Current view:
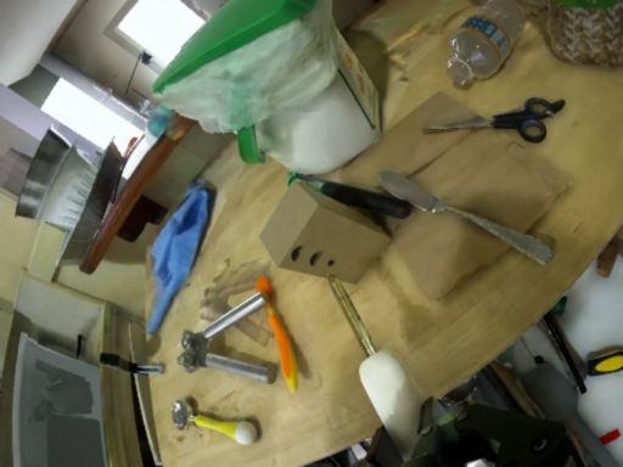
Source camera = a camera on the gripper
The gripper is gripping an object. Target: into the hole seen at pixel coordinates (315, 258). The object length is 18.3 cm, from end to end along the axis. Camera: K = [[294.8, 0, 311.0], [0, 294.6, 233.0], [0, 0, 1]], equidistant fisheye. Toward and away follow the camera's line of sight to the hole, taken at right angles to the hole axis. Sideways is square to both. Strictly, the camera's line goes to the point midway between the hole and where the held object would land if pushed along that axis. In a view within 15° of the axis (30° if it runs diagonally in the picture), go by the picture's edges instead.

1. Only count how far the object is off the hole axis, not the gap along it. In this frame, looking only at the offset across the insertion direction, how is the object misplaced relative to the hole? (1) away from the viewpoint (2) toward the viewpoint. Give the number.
2
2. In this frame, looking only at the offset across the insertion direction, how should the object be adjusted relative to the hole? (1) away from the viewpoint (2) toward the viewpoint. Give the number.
1
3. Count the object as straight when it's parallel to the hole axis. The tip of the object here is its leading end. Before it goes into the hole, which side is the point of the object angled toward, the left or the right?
It's angled toward the right.
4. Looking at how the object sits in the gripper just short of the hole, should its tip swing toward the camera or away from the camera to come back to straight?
Its tip should swing 5° away from the camera.
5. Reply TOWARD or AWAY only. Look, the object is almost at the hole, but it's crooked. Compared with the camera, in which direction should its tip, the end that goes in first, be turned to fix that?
AWAY
